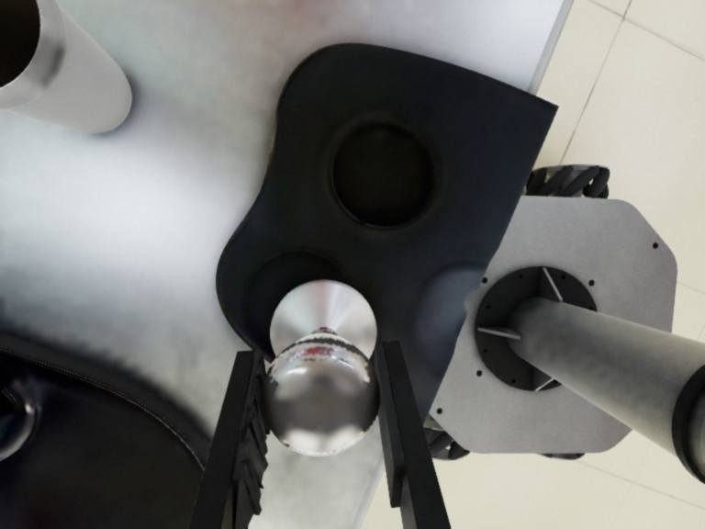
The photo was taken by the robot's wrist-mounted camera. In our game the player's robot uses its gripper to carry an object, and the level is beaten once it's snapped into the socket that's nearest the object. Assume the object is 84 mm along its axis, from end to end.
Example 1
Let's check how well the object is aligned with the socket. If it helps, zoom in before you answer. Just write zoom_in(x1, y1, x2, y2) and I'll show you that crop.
zoom_in(210, 210, 520, 520)
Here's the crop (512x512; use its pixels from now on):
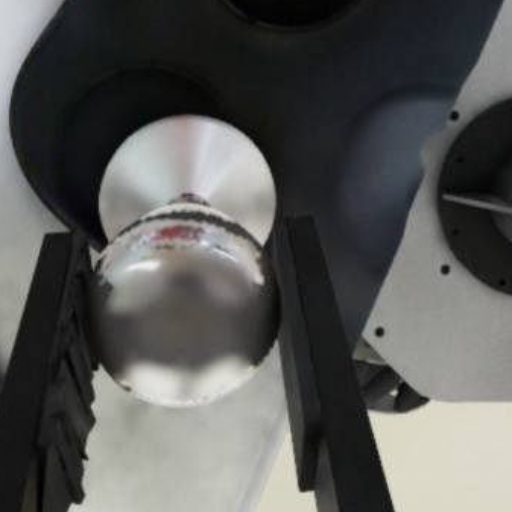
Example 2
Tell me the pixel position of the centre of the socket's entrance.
(148, 158)
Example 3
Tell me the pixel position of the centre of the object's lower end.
(188, 199)
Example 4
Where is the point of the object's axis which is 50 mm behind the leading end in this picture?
(185, 261)
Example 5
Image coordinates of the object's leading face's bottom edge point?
(189, 280)
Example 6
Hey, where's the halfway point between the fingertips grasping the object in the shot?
(184, 268)
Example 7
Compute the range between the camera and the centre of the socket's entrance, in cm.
22.3 cm
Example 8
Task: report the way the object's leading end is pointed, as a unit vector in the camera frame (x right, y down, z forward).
[-0.06, -0.15, 0.99]
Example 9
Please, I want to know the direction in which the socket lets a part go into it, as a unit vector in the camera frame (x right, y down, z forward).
[-0.06, -0.08, 1.00]
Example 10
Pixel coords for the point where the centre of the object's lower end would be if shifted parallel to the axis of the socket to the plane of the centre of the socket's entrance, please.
(188, 191)
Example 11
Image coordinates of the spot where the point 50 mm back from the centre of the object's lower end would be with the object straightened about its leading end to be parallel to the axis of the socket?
(185, 248)
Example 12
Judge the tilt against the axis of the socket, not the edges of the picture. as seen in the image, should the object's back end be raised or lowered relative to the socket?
it should be raised.
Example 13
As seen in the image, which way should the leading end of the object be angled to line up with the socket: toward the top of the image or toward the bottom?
bottom
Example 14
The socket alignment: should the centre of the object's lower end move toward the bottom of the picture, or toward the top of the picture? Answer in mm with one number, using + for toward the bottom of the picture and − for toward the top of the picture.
-12.0
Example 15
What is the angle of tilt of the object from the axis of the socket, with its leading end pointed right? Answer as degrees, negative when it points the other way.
0
